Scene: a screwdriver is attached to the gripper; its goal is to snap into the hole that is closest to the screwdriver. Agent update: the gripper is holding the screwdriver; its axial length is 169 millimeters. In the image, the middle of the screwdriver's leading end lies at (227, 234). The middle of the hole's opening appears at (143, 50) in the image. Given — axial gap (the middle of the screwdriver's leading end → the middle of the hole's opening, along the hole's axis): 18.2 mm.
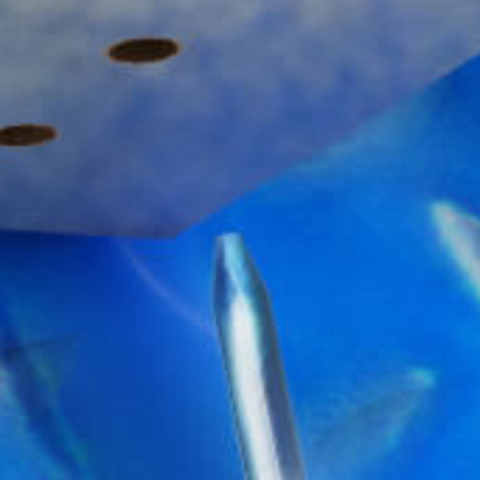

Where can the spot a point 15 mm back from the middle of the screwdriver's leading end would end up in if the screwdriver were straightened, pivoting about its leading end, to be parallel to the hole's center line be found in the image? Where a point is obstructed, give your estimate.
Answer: (247, 382)

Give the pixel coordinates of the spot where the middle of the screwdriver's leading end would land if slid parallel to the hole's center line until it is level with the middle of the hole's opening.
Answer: (203, 59)

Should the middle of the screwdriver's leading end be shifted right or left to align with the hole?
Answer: Left

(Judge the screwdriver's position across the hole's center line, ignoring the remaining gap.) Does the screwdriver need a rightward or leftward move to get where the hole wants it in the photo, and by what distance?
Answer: Leftward, 6 mm

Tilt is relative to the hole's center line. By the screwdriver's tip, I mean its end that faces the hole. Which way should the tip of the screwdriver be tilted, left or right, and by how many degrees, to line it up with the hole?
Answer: Right, 3.8 degrees

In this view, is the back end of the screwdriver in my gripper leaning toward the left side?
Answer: No

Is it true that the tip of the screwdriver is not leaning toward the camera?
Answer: No

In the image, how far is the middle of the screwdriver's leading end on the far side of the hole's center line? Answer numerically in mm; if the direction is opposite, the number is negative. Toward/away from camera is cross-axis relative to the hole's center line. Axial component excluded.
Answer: 5

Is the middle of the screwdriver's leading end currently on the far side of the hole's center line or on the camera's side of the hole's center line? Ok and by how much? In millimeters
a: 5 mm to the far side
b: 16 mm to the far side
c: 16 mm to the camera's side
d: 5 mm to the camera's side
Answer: a
